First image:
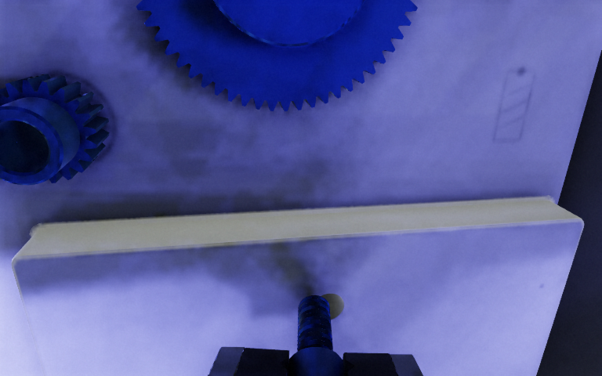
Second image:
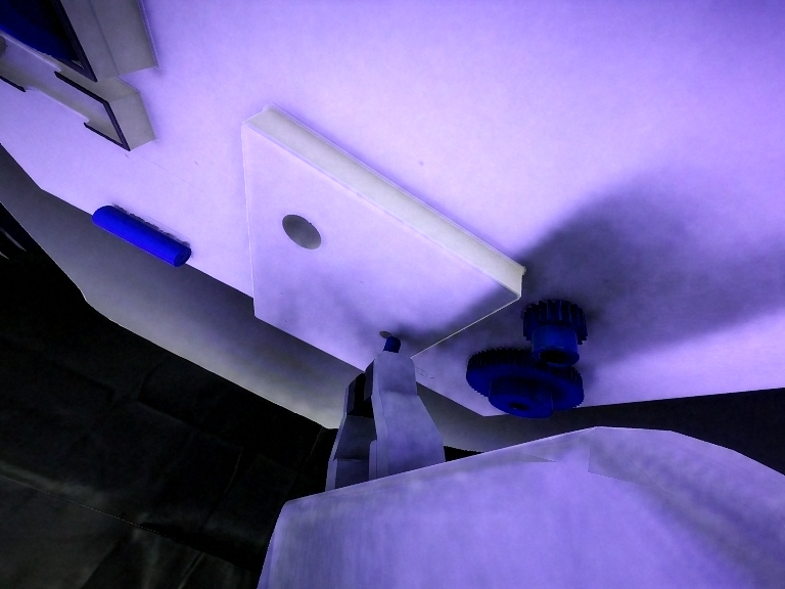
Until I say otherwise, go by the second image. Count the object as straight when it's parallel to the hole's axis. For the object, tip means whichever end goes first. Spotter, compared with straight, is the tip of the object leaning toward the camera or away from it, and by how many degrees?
Away from the camera, 11°
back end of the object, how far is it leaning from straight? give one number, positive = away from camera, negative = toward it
-11°
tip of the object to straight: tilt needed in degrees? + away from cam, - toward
-11°
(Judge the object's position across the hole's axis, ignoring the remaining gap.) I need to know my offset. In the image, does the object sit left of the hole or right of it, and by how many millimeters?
Right of it, 5.0 mm
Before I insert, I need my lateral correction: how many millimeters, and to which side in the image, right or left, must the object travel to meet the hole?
5.0 mm, left
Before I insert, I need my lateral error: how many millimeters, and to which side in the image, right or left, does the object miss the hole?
5.0 mm, right
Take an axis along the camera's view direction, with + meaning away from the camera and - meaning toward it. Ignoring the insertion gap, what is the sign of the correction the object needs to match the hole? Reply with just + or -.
+
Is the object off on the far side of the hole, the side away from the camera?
No
